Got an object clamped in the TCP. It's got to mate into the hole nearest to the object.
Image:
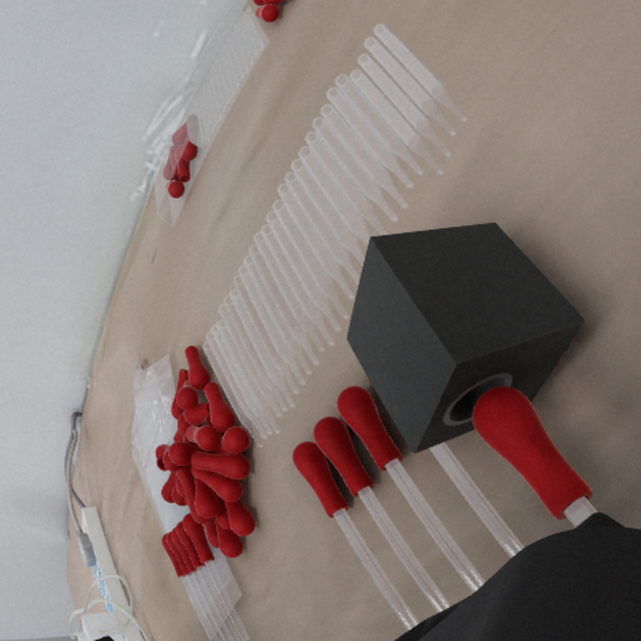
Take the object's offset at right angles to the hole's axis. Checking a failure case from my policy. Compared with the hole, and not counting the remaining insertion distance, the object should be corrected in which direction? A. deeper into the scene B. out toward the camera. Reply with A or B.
A

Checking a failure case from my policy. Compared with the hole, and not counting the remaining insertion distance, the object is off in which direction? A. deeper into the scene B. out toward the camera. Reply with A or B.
B

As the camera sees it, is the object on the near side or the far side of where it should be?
the near side

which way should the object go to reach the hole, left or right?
left

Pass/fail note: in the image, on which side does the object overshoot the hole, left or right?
Right

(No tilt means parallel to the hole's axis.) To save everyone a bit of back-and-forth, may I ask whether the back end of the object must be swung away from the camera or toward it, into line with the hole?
Away

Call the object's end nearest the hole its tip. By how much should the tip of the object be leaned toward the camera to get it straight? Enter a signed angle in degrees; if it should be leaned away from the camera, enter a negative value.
10°
